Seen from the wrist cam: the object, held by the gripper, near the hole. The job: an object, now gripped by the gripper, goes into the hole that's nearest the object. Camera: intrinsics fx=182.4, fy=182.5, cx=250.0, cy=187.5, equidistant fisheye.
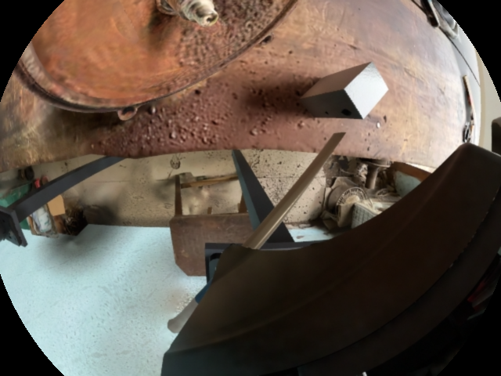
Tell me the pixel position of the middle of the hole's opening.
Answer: [346, 112]
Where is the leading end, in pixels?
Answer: [339, 132]
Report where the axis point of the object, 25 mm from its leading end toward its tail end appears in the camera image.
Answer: [321, 158]
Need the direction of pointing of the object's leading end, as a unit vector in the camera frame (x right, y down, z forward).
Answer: [0.64, -0.77, 0.06]
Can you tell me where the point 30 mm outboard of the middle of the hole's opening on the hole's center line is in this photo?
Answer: [321, 138]
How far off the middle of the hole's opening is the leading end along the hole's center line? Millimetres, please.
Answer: 18.4 mm
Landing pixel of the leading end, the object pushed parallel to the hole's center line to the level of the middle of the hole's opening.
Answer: [354, 116]
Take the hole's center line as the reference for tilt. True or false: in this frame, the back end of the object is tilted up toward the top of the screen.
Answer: False
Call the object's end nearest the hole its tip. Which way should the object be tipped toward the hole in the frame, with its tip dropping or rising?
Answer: dropping
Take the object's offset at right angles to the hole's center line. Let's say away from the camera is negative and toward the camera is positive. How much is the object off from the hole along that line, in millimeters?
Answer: +4.3 mm
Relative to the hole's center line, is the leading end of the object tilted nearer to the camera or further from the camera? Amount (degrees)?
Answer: 11° further
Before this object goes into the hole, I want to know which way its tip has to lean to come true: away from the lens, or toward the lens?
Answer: Toward the lens
